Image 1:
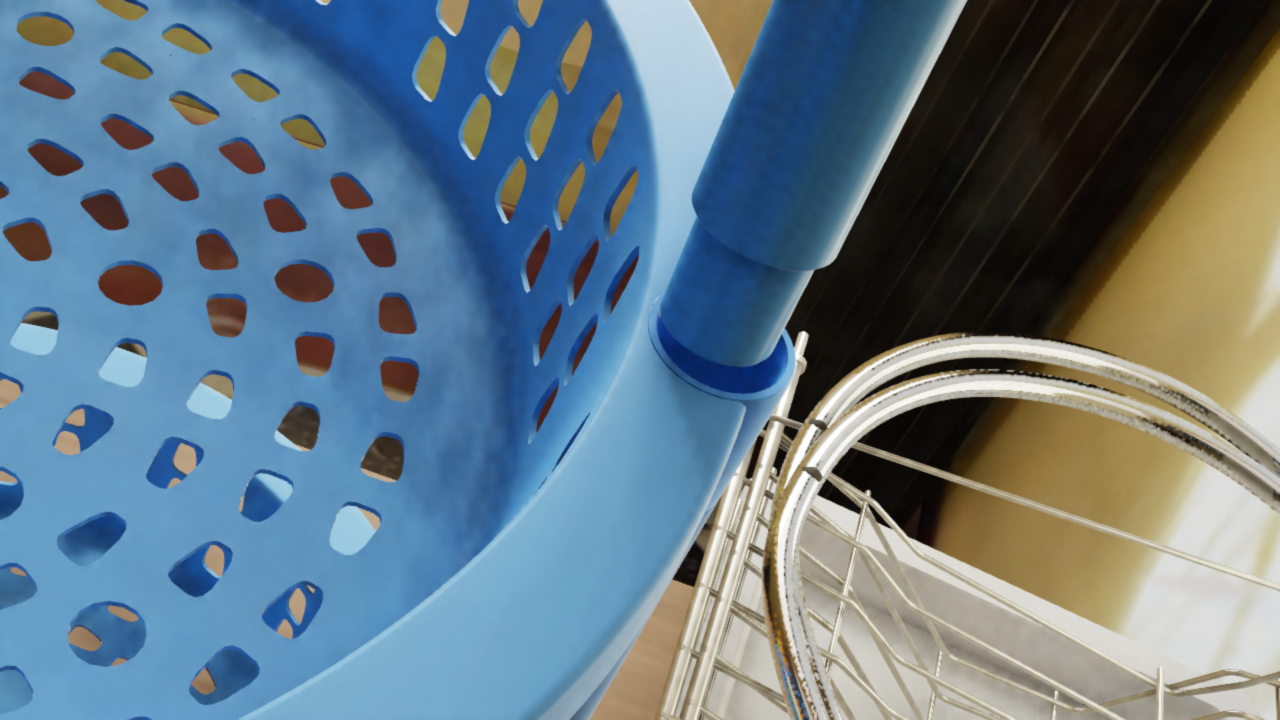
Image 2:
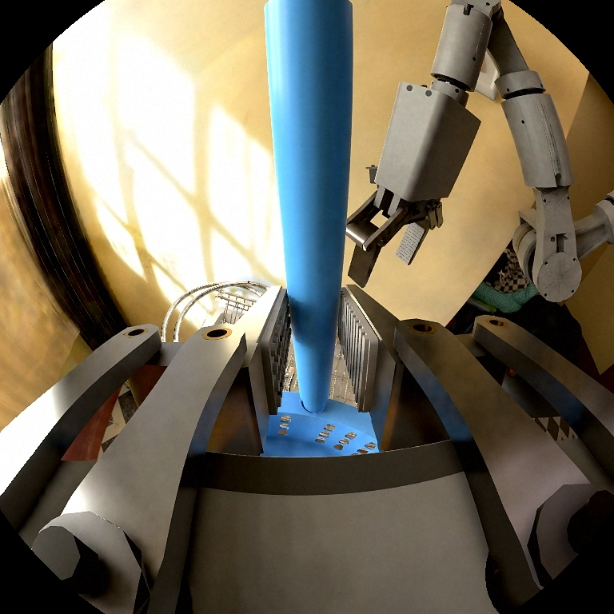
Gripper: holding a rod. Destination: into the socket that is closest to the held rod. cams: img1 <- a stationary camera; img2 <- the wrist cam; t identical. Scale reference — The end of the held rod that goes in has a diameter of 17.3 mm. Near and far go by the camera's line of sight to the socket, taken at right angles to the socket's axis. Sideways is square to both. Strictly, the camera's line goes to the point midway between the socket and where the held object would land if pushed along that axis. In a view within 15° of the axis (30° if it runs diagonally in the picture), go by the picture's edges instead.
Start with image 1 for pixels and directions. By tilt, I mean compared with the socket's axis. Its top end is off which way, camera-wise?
Away from the camera.

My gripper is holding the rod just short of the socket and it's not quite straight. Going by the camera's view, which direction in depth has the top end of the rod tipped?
Away from the camera

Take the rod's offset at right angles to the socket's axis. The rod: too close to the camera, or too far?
Too close

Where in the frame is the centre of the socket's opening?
(722,339)

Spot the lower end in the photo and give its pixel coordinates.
(715,328)

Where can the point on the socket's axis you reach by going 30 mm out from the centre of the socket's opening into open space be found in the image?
(802,185)

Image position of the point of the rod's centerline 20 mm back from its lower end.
(769,213)

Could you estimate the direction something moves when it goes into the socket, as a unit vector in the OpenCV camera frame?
[-0.30, 0.65, 0.70]

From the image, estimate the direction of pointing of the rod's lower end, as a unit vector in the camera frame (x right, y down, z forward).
[-0.33, 0.76, 0.56]

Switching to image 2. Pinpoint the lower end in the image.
(314,402)

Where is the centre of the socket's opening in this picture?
(313,401)

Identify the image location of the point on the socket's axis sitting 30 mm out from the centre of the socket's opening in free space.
(321,385)

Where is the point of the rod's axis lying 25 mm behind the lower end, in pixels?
(314,389)

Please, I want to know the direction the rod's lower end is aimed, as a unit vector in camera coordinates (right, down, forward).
[0.03, 0.69, 0.72]

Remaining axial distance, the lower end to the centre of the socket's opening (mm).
2.0 mm

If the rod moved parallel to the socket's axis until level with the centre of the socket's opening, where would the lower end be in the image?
(314,403)

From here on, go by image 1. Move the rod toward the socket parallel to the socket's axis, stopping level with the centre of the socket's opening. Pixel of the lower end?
(711,337)
